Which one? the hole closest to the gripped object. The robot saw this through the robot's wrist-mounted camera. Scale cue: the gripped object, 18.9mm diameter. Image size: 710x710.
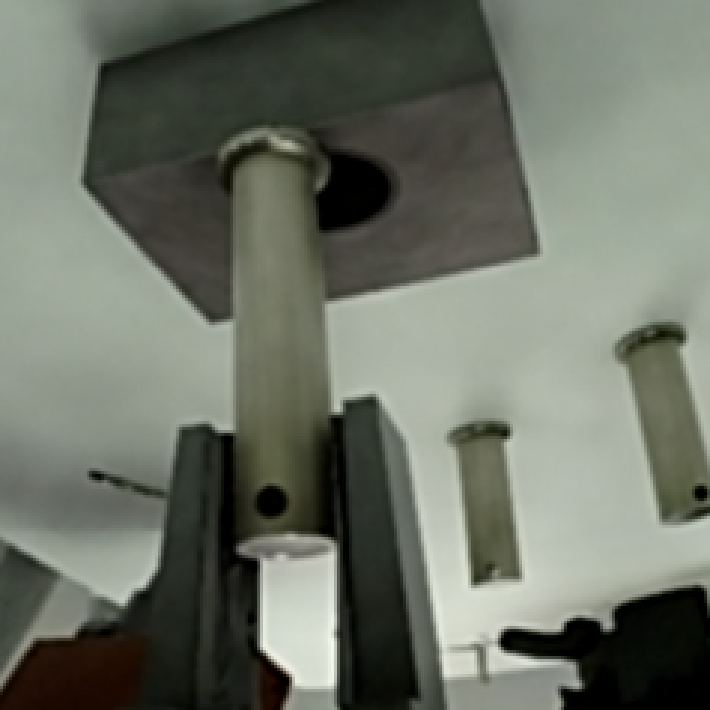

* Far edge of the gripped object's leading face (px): (276, 196)
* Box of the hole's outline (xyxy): [266, 155, 390, 228]
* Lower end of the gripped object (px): (273, 162)
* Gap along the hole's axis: 0 mm
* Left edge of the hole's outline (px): (266, 197)
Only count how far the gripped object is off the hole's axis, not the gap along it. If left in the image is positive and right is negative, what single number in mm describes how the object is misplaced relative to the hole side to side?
+9 mm
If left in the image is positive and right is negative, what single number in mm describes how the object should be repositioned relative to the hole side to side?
-9 mm
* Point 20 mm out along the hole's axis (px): (335, 294)
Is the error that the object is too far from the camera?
No
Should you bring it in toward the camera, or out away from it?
Out away from it
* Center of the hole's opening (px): (328, 194)
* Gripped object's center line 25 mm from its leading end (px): (278, 293)
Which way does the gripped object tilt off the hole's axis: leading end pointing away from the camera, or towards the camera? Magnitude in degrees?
1° away
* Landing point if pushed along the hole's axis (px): (273, 161)
